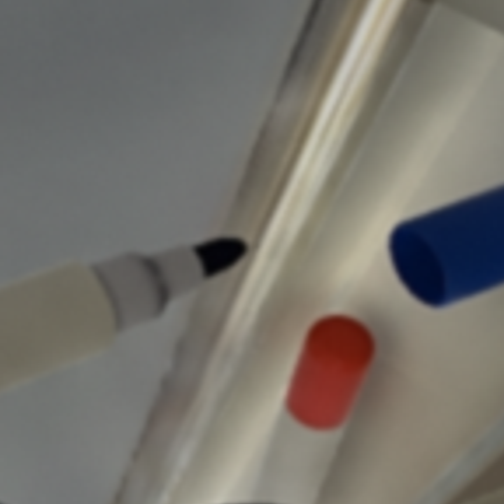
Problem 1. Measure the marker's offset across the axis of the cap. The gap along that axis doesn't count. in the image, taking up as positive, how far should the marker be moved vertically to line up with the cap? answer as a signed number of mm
-10 mm

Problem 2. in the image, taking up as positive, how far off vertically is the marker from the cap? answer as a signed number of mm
+10 mm

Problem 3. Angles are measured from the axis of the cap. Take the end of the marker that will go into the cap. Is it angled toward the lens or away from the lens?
Away from the lens

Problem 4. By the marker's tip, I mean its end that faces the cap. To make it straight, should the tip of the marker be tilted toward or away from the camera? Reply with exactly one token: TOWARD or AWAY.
TOWARD

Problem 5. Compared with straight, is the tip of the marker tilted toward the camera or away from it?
The tip is tilted 6.2° away from the camera.

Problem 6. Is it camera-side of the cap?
Yes.
